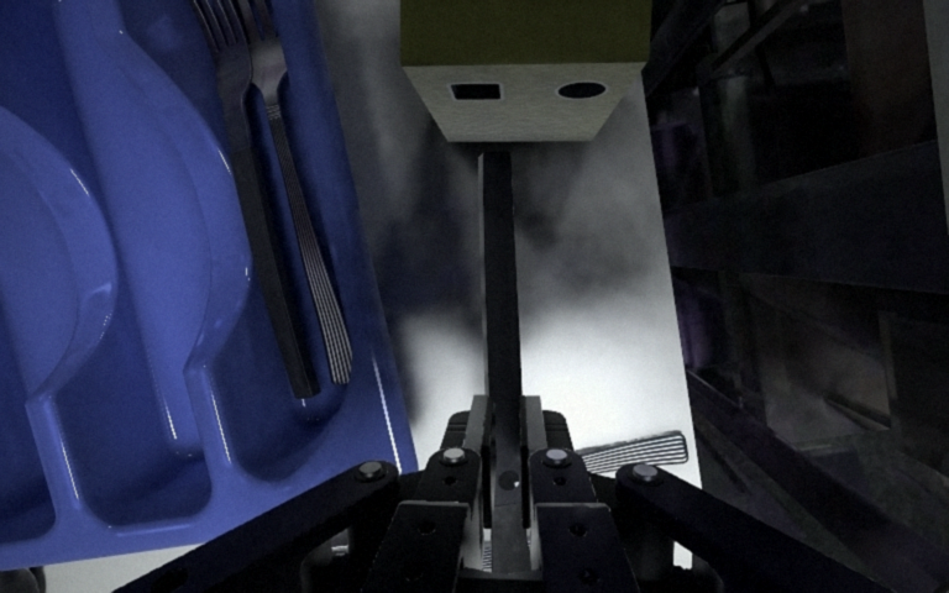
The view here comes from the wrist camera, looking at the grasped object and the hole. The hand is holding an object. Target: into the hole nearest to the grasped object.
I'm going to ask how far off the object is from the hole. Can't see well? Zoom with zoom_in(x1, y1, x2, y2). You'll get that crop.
zoom_in(370, 30, 600, 260)
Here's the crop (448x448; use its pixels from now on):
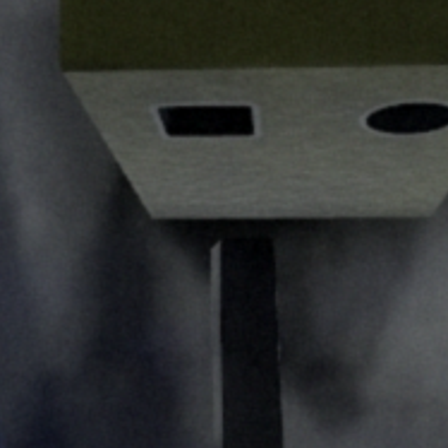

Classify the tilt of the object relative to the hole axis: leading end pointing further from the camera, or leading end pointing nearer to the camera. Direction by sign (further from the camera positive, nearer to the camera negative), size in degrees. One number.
-2

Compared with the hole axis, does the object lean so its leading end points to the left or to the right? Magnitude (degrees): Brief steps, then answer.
Leading end at [242, 241]
20 mm back along its center line: [247, 374]
If it were straight, that would be at [239, 373]
The difference has a component of 8.2 px to the right
At about 6.37 px/mm, that's 8.2 / 6.37 = 1.3 mm
Its tail end leans asin(1.3 / 20) = 4° that way, so its leading end points to the left
Answer: 4 deg left

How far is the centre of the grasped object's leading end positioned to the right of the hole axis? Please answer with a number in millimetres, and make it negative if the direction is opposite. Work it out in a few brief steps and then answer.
Leading end at [242, 241], hole at [207, 121]
Gap along the axis ≈ 17.7 mm
Pushed straight in, it lands at [244, 121]
Its miss has a component of 37.4 px to the right
Scale that way ≈ 6.57 px/mm
Offset = 37.4 / 6.57 = 5.7 mm
Answer: 5.7

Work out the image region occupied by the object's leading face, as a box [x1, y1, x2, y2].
[210, 236, 275, 247]

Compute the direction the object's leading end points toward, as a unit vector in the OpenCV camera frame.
[-0.05, -0.99, -0.14]
